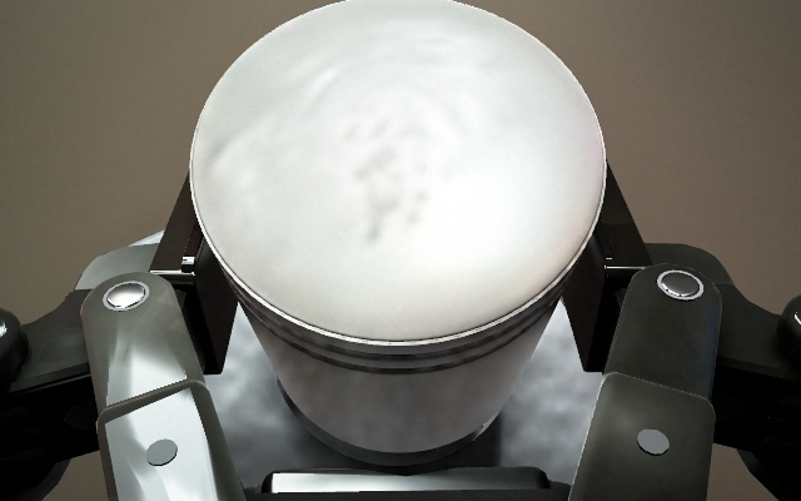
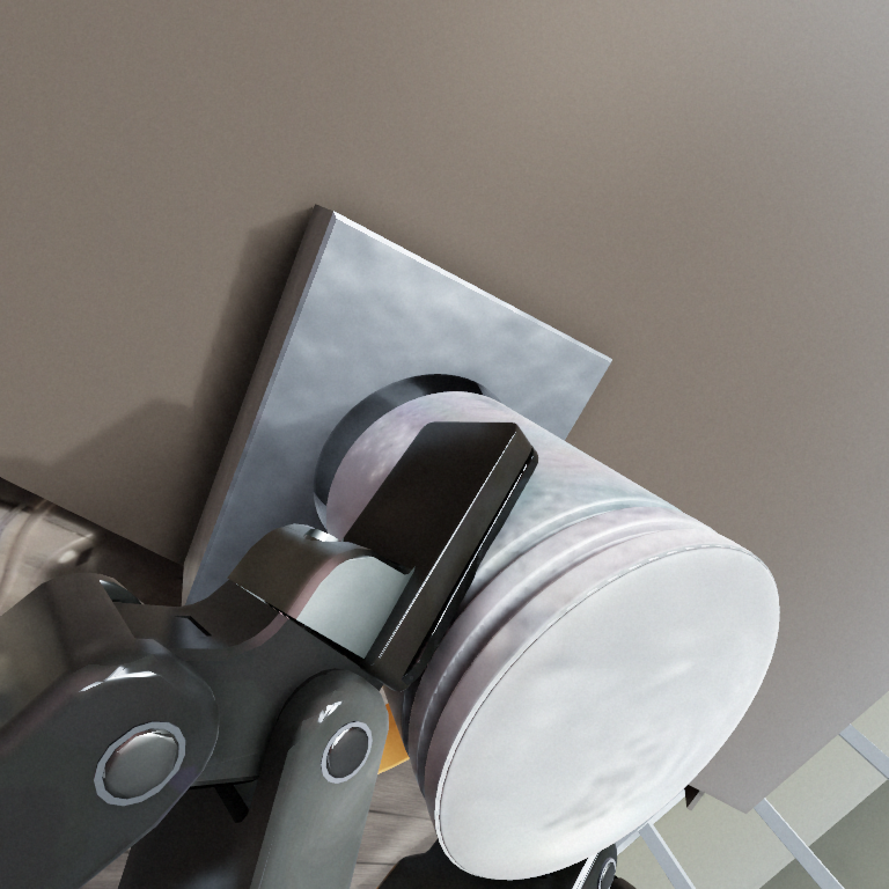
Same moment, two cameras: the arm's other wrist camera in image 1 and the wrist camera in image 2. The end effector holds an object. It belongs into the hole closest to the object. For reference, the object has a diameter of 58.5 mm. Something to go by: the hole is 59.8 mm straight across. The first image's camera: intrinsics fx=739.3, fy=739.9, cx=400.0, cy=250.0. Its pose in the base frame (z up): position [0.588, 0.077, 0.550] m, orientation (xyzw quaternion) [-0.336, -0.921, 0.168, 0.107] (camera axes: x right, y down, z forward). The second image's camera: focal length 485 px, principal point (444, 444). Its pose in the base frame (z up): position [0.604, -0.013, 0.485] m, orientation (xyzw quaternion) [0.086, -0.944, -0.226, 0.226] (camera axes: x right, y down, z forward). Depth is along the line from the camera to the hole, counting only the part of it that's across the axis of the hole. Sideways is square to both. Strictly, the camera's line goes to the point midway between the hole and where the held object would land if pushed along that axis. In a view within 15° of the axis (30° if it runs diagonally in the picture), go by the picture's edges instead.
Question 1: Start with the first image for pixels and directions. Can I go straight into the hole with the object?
Not yet. Swing the object's rear end 6° right and 2° toward the camera, pivoting on its leading end. Then guide it straight in.
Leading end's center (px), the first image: (399, 319)
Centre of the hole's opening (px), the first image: (396, 336)
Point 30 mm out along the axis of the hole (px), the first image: (407, 296)
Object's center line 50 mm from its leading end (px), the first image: (398, 208)
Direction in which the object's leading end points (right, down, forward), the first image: [0.00, 0.44, 0.90]
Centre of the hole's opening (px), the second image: (422, 475)
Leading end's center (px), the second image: (441, 501)
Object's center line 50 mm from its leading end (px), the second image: (555, 638)
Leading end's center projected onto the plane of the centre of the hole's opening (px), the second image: (422, 474)
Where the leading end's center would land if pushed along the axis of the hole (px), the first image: (395, 335)
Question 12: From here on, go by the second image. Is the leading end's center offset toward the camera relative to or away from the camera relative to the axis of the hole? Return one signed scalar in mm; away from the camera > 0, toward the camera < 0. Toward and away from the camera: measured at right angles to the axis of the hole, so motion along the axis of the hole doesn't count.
-0.3
